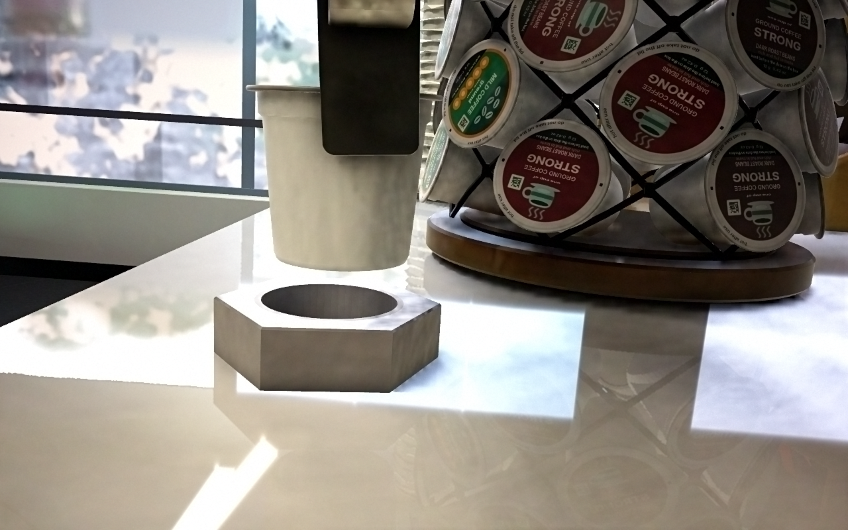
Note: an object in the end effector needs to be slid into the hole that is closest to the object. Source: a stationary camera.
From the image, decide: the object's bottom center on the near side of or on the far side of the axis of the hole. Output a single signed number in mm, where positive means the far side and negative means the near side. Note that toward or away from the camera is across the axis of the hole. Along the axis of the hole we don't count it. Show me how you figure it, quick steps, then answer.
Bottom at [341, 258], hole at [330, 299]
Gap along the axis ≈ 14.7 mm
Pushed straight in, it lands at [339, 310]
Its miss has a component of 10.5 px to the near side
Scale that way ≈ 0.93 px/mm
Offset = 10.5 / 0.93 = 11.3 mm
Final answer: -11.3

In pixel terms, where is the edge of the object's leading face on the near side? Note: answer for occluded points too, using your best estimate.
[341, 273]

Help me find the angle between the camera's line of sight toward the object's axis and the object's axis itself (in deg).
78

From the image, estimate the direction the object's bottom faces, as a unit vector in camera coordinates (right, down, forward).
[-0.05, 0.98, 0.21]

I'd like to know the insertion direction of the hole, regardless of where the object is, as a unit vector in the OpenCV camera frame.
[-0.06, 0.98, 0.20]

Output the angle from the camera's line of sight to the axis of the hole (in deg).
75
